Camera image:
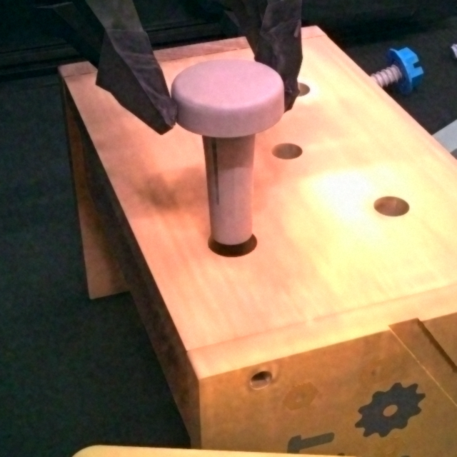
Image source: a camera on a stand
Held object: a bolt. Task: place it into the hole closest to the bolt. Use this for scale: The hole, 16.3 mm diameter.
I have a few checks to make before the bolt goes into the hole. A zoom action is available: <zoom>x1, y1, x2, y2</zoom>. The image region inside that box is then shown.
<zoom>130, 100, 330, 300</zoom>
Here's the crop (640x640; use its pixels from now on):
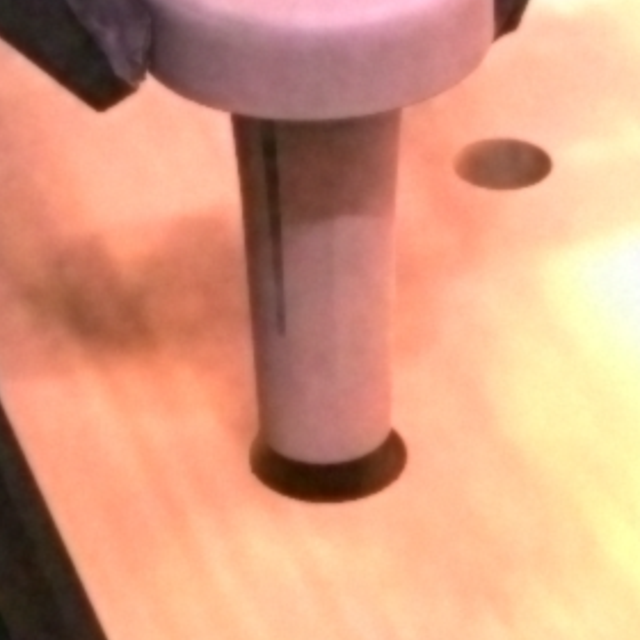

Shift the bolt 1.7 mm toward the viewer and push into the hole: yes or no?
Yes. It's already straight, so go ahead.

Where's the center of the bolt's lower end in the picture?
[325, 426]

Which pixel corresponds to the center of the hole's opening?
[327, 454]

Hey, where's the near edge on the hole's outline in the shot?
[328, 503]

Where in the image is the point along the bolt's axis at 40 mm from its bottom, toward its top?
[315, 88]

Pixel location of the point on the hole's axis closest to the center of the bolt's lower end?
[327, 436]

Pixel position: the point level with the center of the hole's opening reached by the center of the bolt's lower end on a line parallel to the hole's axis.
[325, 444]
